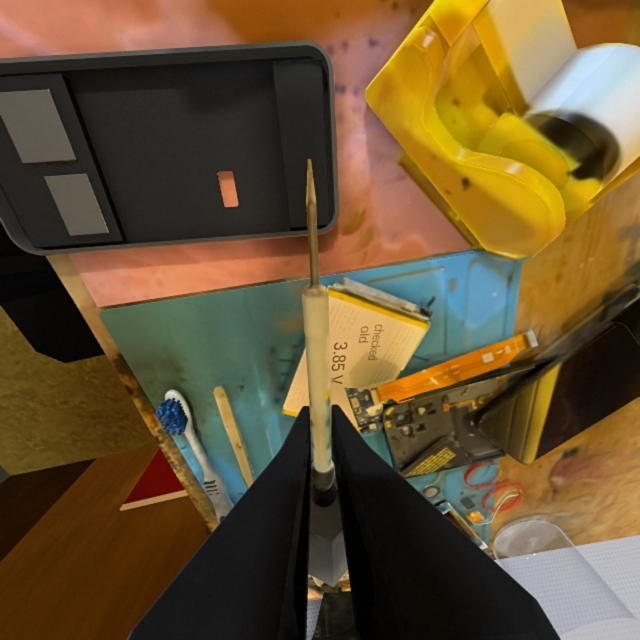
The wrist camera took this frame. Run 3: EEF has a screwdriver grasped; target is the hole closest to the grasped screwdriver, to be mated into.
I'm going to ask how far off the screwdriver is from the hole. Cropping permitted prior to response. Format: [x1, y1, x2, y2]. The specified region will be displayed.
[250, 370, 470, 590]
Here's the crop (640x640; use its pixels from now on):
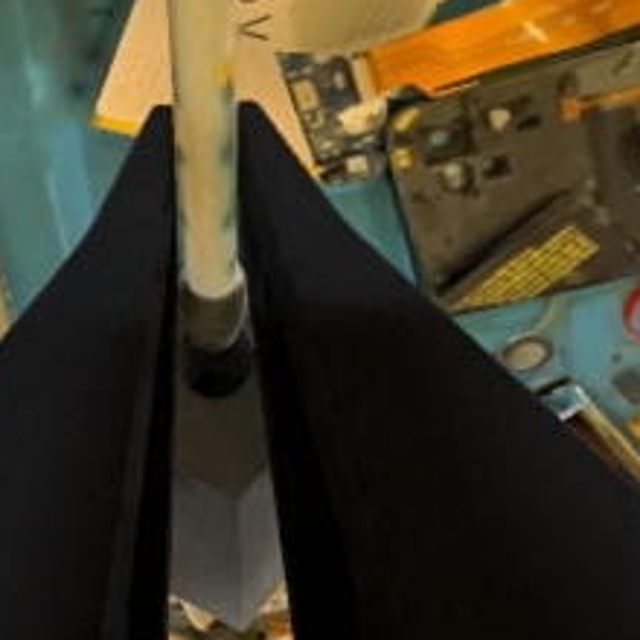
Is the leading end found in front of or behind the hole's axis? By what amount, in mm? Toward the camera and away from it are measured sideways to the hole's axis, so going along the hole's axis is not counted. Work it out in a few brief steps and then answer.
Leading end at (213, 322), hole at (214, 355)
Gap along the axis ≈ 25.6 mm
Pushed straight in, it lands at (218, 416)
Its miss has a component of 60.7 px toward the viewer
Scale that way ≈ 5.78 px/mm
Offset = 60.7 / 5.78 = 10.5 mm
Final answer: 10.5 mm in front
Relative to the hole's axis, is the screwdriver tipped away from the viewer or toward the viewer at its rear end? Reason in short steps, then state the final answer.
Leading end at (213, 322)
50 mm back along its center line: (203, 103)
If it were straight, that would be at (200, 85)
The difference has a component of 17.3 px toward the viewer
At about 4.99 px/mm, that's 17.3 / 4.99 = 3.5 mm
Its rear end leans asin(3.5 / 50) = 4° that way, so its leading end points away from the viewer
Final answer: Toward
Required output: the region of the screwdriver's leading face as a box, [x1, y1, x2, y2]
[184, 292, 242, 353]
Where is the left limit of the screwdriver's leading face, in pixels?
(184, 324)
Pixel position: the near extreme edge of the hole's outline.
(216, 398)
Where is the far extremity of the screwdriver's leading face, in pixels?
(211, 292)
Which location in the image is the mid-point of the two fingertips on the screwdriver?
(205, 133)
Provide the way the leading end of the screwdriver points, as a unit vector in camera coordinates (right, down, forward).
[0.03, 0.90, 0.43]
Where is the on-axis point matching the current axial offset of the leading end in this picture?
(209, 264)
